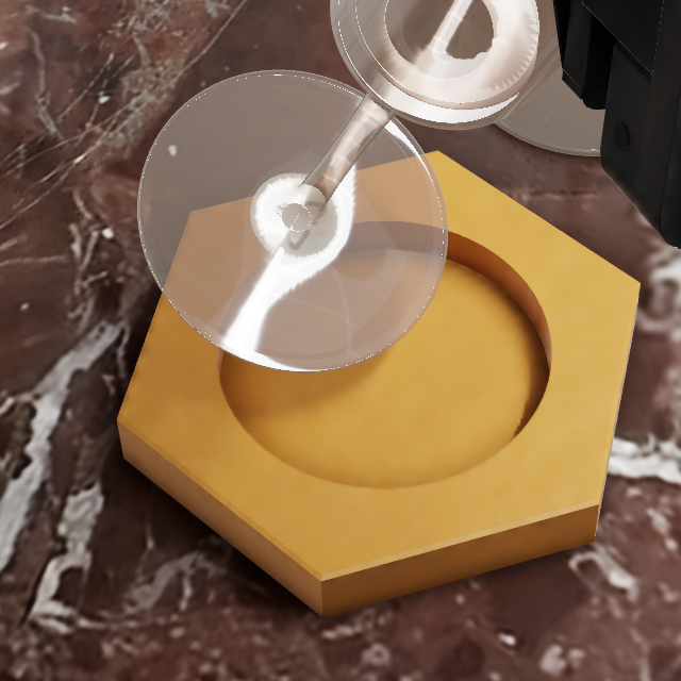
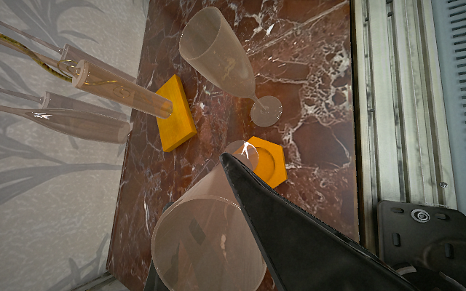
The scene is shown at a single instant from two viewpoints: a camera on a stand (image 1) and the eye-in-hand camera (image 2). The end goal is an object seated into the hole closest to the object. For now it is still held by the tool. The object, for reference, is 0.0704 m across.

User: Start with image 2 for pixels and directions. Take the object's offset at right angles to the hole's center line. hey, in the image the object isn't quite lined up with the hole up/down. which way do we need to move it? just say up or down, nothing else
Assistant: down
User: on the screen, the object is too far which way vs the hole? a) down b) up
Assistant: b
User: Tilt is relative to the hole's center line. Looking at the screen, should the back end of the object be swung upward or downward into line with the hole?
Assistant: upward
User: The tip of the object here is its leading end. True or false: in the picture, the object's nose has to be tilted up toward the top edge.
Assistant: False
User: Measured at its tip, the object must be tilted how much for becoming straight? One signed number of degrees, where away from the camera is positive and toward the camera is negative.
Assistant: -25°
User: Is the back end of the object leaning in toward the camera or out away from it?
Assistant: toward
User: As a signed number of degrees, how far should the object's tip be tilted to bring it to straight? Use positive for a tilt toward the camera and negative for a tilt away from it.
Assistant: +25°
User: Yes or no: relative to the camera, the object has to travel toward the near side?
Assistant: Yes
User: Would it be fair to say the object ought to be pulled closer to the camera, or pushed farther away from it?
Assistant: pulled
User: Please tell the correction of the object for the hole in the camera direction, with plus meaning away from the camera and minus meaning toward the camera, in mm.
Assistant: -26.8 mm
